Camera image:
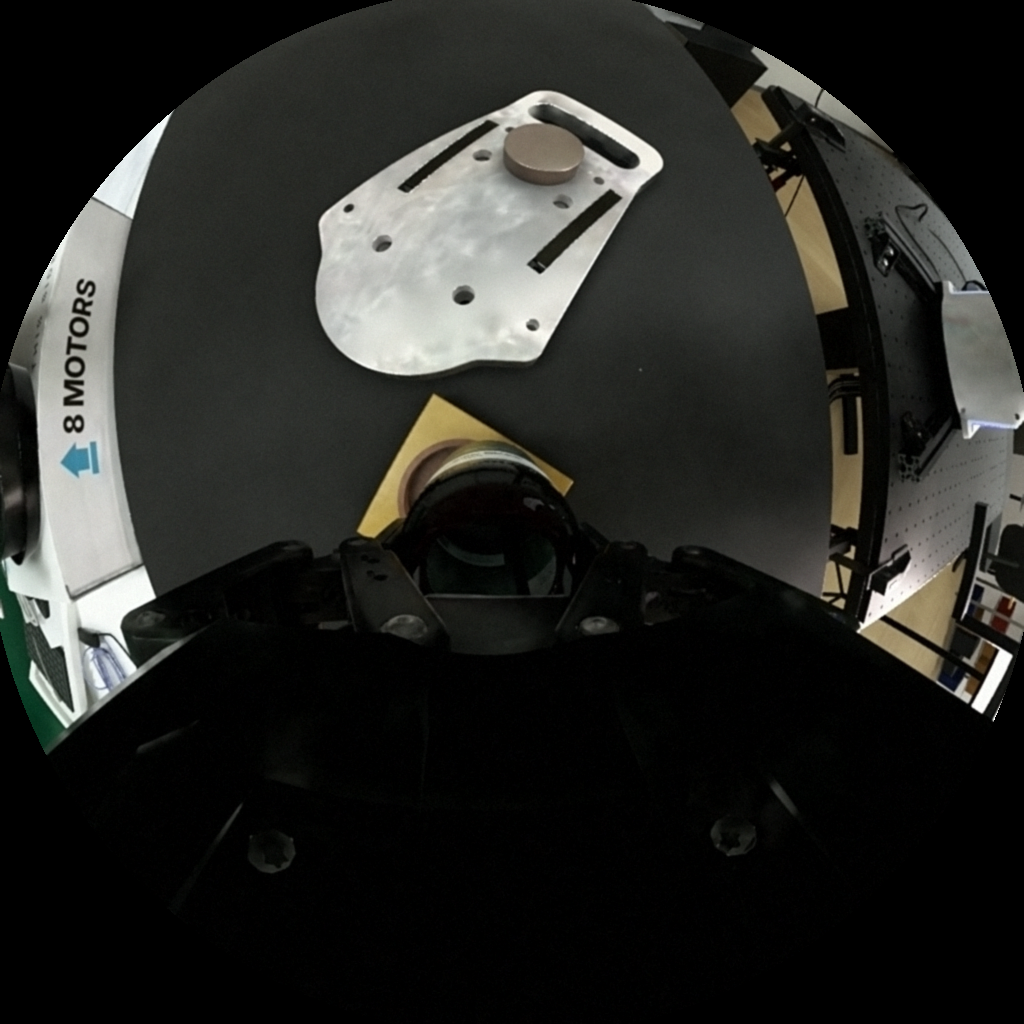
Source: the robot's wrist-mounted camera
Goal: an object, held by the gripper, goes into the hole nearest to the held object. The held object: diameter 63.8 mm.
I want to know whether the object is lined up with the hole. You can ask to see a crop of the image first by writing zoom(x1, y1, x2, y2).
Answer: zoom(330, 340, 600, 610)
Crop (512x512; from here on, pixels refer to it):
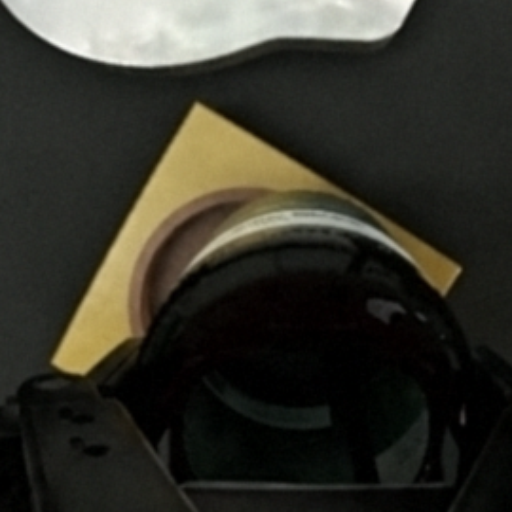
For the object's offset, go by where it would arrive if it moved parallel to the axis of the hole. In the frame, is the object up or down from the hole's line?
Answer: It's up from the line in the frame.
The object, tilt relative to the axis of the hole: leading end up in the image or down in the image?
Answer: Up
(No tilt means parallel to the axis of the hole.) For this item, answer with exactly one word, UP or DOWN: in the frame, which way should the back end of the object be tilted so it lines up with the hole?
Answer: UP
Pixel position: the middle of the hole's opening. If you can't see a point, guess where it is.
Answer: (246, 309)
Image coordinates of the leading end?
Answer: (300, 294)
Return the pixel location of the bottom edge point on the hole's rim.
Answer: (250, 413)
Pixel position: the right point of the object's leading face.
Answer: (401, 293)
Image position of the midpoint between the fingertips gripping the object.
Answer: (303, 383)
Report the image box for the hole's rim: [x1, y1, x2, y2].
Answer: [140, 200, 355, 413]
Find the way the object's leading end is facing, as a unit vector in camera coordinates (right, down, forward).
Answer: [-0.07, -0.29, 0.96]
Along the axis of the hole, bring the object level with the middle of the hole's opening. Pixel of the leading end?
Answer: (300, 292)
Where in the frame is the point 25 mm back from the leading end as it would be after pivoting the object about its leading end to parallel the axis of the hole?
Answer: (301, 310)
